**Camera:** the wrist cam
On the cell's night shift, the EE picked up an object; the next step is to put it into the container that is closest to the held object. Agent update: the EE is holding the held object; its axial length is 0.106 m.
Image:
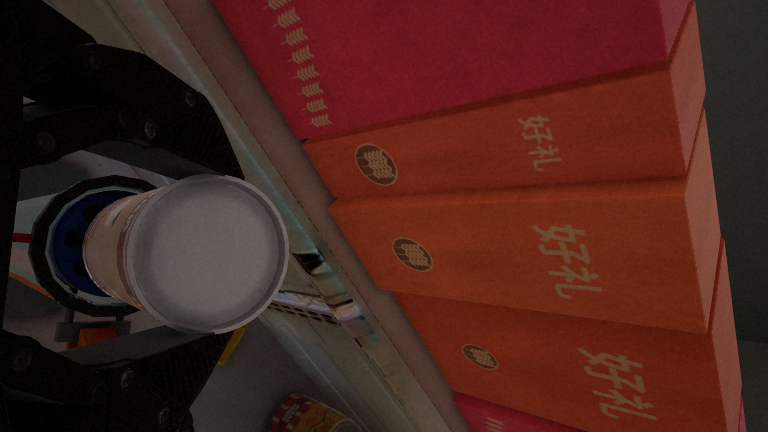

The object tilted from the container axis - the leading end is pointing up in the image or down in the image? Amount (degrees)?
0°
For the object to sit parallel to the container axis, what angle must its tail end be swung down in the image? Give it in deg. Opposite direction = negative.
0
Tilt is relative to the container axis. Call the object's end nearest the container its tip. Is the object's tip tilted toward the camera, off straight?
No.
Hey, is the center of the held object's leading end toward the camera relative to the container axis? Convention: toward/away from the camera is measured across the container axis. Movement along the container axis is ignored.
no
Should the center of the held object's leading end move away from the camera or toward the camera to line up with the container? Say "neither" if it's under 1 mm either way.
toward
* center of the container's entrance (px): (119, 245)
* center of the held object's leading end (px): (147, 248)
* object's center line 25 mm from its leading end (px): (159, 249)
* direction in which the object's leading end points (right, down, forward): [-0.66, 0.04, 0.75]
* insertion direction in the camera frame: [-0.73, 0.01, 0.68]
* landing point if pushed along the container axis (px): (143, 247)
